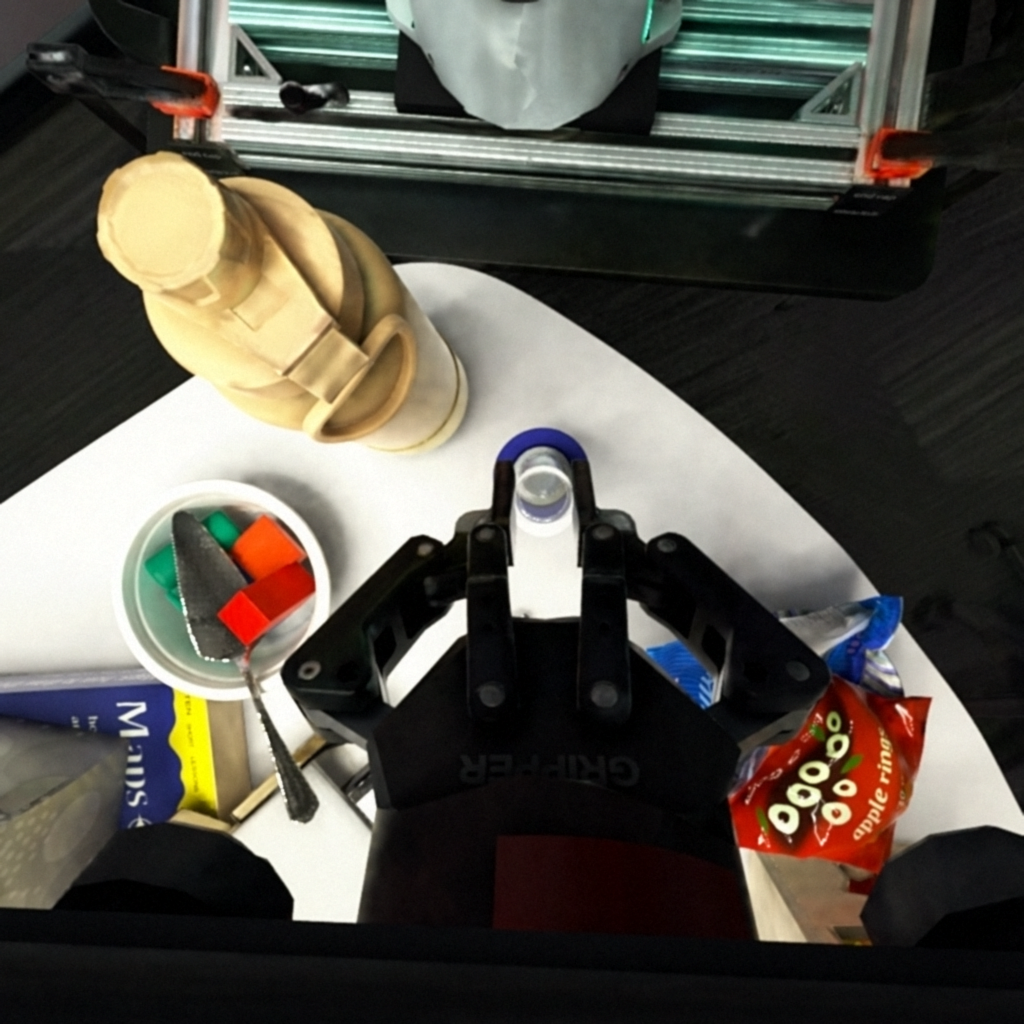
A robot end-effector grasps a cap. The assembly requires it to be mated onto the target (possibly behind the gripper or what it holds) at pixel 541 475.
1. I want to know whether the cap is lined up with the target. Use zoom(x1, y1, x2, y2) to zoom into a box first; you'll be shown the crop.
zoom(450, 460, 610, 620)
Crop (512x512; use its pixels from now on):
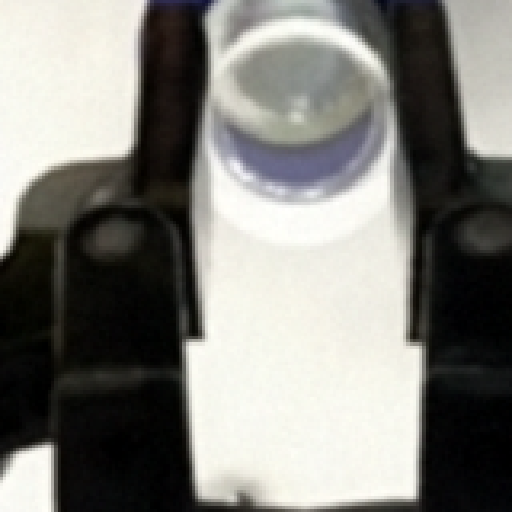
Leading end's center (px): (299, 139)
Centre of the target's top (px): (294, 50)
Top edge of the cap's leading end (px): (299, 34)
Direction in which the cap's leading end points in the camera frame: [0.06, 0.09, 0.99]
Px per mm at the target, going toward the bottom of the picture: 7.6
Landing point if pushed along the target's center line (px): (298, 138)
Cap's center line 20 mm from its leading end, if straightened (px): (301, 147)
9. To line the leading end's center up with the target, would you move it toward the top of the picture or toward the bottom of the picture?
Up
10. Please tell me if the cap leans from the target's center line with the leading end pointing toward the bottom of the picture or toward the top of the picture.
Down
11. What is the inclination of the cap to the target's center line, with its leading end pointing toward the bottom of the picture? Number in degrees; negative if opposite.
8.4
